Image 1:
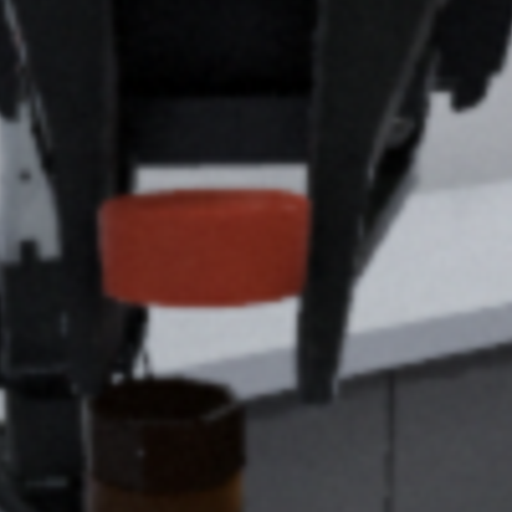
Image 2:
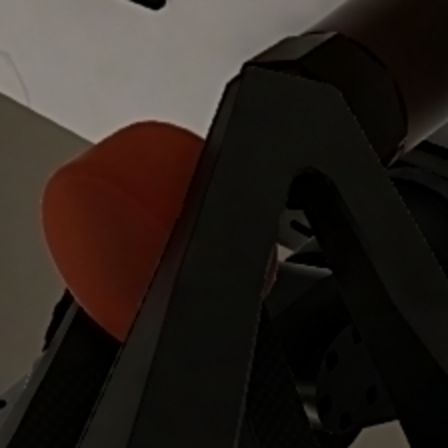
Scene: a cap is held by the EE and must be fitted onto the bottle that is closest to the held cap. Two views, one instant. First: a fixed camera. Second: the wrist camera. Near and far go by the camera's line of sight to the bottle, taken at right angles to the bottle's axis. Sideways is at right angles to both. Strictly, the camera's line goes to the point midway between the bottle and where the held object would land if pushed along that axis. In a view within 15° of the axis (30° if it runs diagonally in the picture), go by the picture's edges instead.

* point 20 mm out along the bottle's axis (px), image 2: (199, 203)
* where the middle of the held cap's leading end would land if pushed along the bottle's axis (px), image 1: (205, 398)
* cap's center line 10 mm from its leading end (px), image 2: (140, 253)
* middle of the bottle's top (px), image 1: (160, 398)

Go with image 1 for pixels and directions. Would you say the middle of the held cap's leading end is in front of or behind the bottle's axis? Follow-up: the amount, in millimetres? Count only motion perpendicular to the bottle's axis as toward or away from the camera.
0.3 mm in front
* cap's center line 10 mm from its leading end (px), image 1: (201, 224)

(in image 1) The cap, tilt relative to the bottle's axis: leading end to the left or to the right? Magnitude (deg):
1 degree left
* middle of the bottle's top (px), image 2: (292, 137)
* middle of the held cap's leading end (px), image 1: (202, 290)

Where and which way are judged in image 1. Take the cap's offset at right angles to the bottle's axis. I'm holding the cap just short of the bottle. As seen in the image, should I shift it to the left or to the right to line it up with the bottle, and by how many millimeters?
To the left, 6.8 mm

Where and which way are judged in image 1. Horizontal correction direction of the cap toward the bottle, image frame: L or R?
L
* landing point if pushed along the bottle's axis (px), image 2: (268, 159)
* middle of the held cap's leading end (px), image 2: (190, 215)
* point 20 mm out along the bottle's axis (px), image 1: (156, 273)
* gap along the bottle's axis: 17.2 mm

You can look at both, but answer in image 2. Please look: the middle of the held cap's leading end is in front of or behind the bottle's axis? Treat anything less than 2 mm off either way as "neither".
behind

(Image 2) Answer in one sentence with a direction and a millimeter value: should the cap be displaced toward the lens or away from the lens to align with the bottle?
It should be displaced 6.7 mm toward the lens.
